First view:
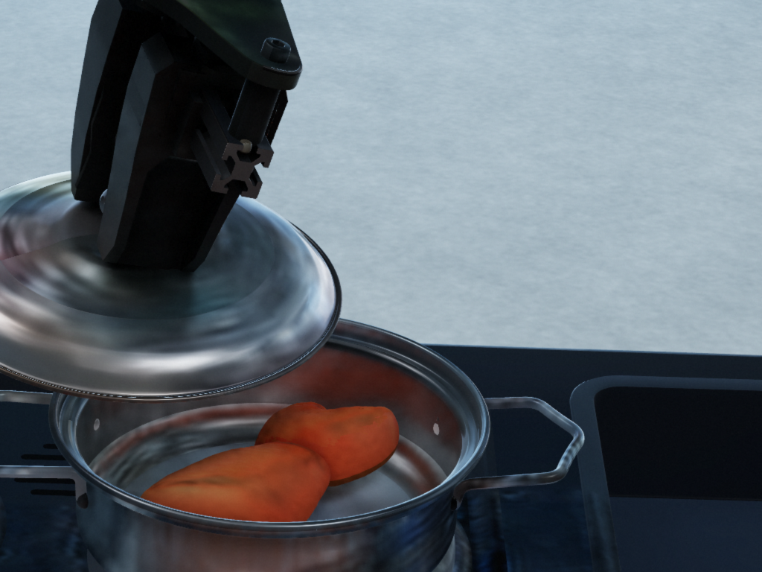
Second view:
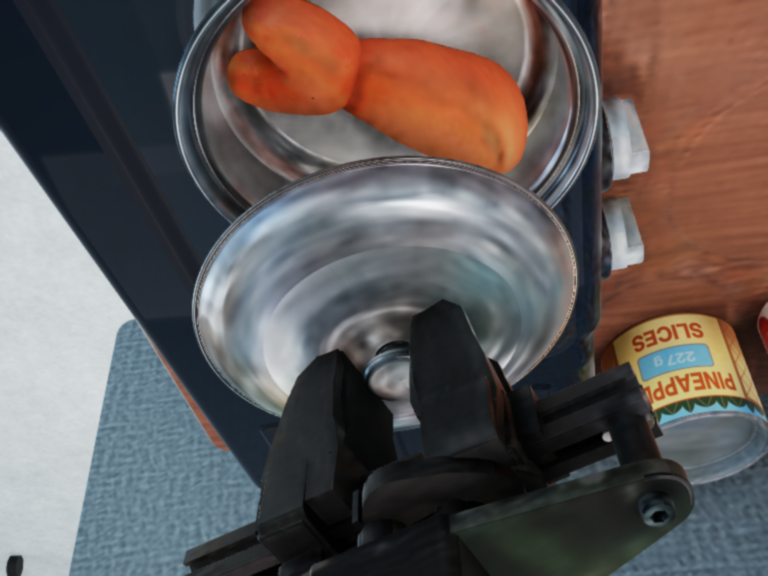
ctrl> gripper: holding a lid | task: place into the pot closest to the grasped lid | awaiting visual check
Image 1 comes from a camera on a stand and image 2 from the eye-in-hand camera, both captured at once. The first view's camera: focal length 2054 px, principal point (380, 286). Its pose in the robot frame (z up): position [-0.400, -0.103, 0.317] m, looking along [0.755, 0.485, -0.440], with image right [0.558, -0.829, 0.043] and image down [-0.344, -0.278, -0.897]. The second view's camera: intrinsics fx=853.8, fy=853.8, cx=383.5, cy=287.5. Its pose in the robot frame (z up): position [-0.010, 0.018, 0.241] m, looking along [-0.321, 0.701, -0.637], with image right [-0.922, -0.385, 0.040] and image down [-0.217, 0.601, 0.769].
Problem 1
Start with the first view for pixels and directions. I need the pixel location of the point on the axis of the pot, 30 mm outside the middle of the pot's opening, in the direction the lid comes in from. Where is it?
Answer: (273, 292)

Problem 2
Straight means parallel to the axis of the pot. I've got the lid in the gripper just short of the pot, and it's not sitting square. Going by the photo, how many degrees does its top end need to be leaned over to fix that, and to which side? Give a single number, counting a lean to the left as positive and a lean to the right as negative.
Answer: 4°

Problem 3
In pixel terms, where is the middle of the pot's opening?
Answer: (271, 409)

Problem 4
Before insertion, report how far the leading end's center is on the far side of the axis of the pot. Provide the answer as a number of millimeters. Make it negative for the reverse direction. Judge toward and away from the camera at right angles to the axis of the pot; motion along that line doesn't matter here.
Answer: 9.7

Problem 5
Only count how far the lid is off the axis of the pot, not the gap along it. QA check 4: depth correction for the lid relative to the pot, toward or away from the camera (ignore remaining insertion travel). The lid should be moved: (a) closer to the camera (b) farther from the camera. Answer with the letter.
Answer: a

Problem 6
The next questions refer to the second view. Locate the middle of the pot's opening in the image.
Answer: (387, 136)

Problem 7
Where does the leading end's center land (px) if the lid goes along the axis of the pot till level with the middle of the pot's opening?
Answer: (383, 231)

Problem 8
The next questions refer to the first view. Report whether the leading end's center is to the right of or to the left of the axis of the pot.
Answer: Left

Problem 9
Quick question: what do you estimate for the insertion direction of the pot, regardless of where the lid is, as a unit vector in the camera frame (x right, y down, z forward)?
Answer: [-0.04, 0.90, 0.44]

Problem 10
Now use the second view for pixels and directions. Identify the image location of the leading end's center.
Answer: (388, 308)

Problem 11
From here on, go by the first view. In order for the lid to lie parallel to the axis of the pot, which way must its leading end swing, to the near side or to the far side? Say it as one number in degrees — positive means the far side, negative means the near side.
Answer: -6

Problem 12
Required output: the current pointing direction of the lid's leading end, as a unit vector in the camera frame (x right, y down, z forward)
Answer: [-0.12, 0.84, 0.52]

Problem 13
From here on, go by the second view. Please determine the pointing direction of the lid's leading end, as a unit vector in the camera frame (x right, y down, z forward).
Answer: [-0.12, -0.70, 0.70]

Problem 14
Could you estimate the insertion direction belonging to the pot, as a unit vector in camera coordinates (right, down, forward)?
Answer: [-0.04, -0.77, 0.64]

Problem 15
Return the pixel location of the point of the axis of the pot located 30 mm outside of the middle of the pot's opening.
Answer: (393, 226)

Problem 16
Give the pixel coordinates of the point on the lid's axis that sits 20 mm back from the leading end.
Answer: (398, 370)

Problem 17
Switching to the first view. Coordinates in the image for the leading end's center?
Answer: (133, 286)

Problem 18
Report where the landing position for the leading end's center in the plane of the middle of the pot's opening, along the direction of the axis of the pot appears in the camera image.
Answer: (134, 389)
